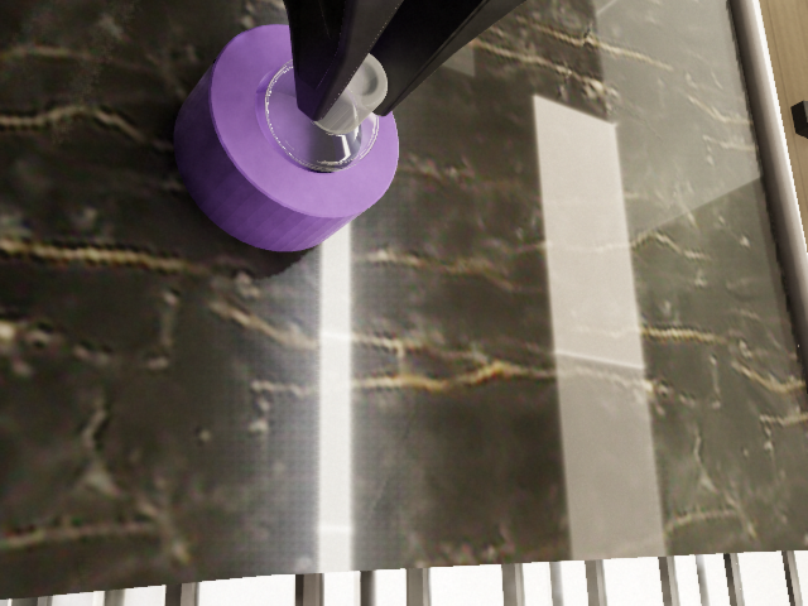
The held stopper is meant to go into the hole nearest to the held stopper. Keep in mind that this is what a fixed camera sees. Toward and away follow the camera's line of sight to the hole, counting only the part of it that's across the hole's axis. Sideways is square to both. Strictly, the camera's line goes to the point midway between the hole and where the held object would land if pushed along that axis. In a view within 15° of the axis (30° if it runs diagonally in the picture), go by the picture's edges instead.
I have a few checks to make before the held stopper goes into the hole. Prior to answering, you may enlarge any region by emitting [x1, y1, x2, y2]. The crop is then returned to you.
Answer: [220, 0, 460, 240]
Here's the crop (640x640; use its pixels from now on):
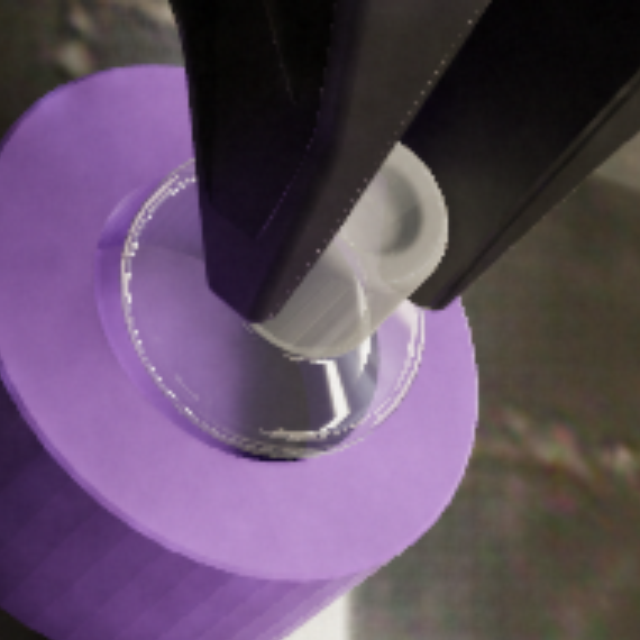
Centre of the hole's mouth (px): (241, 315)
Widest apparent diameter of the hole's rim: 326 px
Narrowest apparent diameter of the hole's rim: 242 px
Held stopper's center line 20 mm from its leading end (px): (334, 244)
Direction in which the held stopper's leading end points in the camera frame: [-0.47, 0.20, 0.86]
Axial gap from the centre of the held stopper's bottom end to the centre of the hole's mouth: 4.2 mm
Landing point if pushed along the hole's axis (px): (249, 327)
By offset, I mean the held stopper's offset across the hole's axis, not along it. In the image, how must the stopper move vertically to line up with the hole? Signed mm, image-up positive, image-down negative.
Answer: +1.7 mm
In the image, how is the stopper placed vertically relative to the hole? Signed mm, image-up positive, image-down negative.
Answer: -1.7 mm
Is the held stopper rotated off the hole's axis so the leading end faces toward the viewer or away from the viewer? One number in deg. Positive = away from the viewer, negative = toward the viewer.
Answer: +9
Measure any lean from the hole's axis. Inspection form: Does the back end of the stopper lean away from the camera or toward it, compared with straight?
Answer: The back end leans 9° toward the camera.
